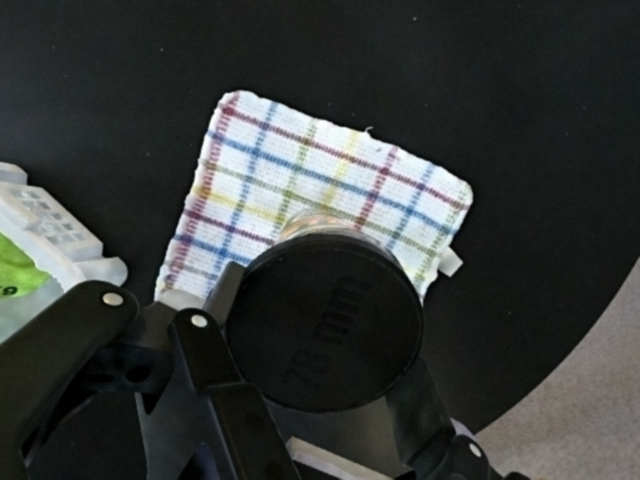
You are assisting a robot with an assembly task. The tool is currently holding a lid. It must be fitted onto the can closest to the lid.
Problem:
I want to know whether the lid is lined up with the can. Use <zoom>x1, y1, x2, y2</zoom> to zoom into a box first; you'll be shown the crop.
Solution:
<zoom>170, 180, 470, 480</zoom>
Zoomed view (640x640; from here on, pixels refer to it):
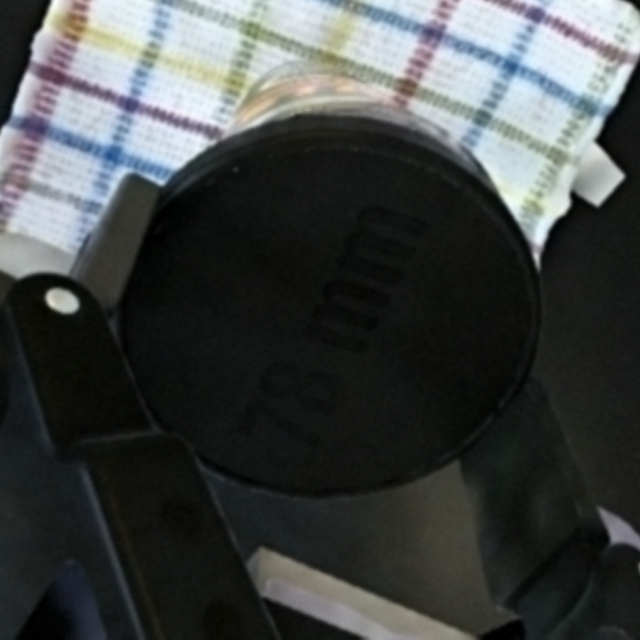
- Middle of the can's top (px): (344, 273)
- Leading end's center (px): (326, 306)
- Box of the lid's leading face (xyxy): [120, 114, 530, 465]
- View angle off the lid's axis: 33.8°
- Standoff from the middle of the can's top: 15.9 mm
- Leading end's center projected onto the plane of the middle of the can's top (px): (322, 278)

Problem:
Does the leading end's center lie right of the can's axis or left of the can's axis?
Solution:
Left

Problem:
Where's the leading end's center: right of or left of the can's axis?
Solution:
Left

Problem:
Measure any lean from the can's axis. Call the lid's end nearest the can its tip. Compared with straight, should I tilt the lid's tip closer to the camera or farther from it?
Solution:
Farther from the camera.

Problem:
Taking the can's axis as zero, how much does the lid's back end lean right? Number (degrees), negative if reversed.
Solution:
-3.5

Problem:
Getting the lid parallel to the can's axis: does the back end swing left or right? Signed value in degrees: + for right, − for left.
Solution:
3.5
